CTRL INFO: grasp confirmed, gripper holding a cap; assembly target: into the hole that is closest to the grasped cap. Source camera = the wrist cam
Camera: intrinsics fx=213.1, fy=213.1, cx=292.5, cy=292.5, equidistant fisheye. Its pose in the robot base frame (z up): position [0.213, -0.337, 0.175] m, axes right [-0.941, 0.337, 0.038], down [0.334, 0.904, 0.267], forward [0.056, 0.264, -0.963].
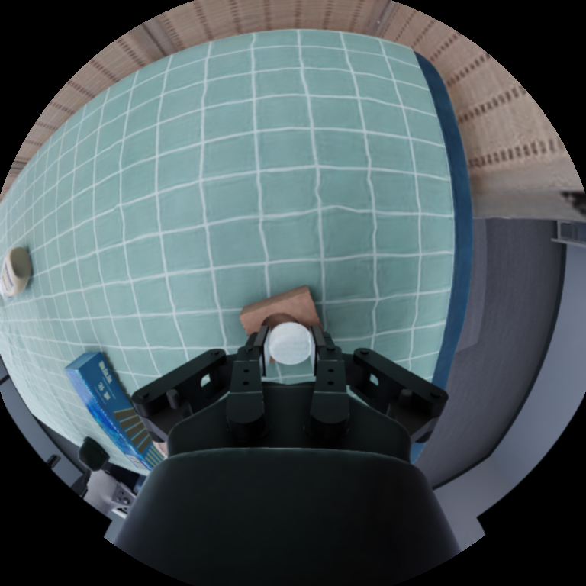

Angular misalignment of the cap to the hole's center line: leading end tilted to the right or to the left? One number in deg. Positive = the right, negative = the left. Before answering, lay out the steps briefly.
Leading end at (290, 338)
10 mm back along its center line: (290, 347)
If it were straight, that would be at (290, 344)
The difference has a component of 0.3 px to the left
At about 1.42 px/mm, that's 0.3 / 1.42 = 0.2 mm
Its back end leans asin(0.2 / 10) = 1° that way, so its leading end points to the right
Answer: 1

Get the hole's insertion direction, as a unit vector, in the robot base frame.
[0.00, 0.00, -1.00]

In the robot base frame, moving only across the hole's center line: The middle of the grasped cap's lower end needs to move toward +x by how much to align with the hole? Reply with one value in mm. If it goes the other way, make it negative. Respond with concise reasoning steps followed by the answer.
Move to the right ≈ -7.1 mm, along [-0.94, 0.34, 0.00]
Move further from the camera ≈ 0.0 mm, along [0.34, 0.94, 0.00]
x: -7.1 × -0.94 + 0.0 × 0.34 = 6.7 mm
Answer: 6.7

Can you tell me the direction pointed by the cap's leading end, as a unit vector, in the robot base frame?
[-0.10, -0.21, -0.97]

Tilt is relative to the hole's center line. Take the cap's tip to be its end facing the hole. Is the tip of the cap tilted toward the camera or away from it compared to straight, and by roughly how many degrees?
Toward the camera, 13°

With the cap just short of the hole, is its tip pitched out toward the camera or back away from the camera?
Out toward the camera

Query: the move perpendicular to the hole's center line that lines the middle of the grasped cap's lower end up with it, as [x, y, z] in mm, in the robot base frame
[6.7, -2.5, 0.0]
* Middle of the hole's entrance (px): (280, 331)
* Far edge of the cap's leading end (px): (289, 352)
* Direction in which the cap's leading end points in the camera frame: [-0.02, -0.48, 0.88]
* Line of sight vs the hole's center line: 26°
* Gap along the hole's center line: 10.9 mm
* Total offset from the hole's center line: 7.1 mm
